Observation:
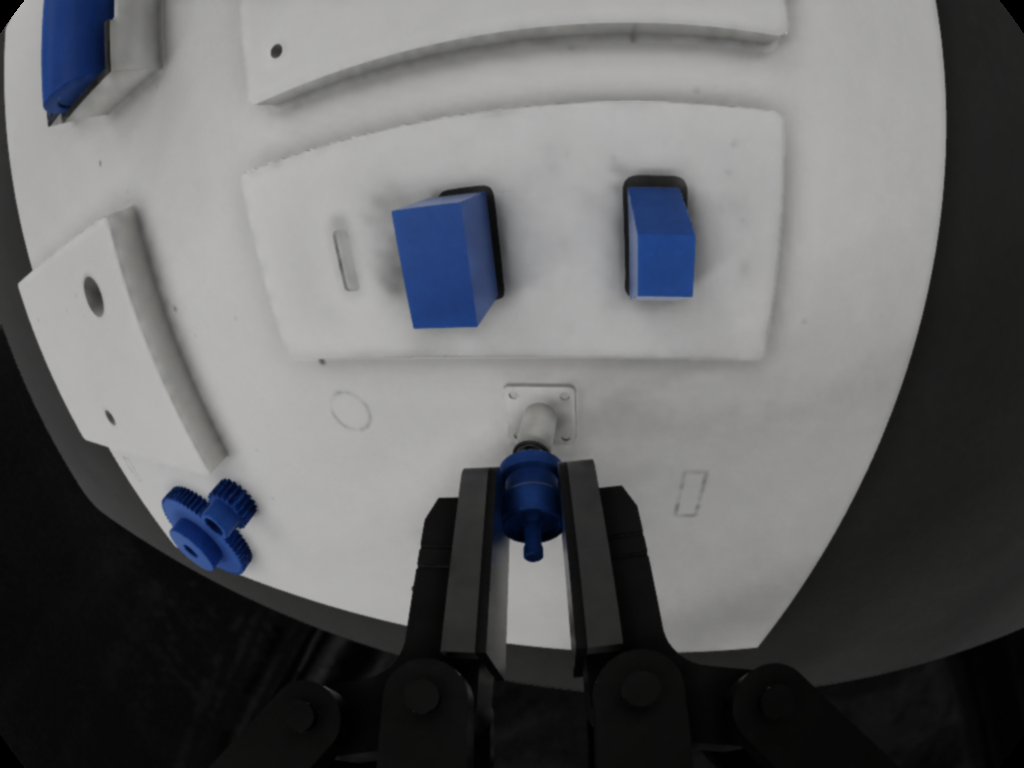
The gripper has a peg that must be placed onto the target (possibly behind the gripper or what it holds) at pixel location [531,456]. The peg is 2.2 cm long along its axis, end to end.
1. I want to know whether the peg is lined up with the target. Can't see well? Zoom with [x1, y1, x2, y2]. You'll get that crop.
[420, 420, 610, 610]
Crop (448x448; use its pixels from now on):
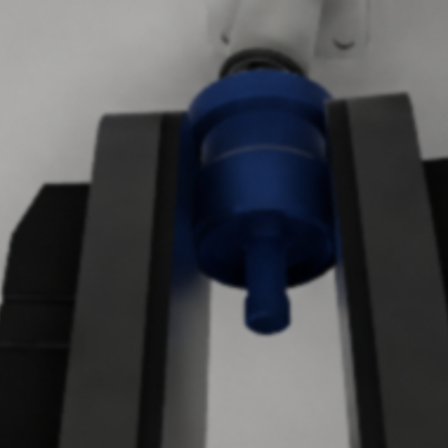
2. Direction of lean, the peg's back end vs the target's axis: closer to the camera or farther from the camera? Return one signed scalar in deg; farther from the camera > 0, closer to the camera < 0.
4
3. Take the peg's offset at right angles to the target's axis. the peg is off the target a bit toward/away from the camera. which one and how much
away, 1.5 mm
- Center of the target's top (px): (262, 87)
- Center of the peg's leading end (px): (262, 119)
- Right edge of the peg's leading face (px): (338, 125)
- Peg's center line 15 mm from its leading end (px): (265, 252)
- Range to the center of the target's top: 9.5 cm
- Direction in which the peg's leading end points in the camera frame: [0.01, -0.60, 0.80]
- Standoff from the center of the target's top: 2.6 mm
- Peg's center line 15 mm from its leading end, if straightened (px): (234, 240)
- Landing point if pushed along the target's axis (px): (267, 100)
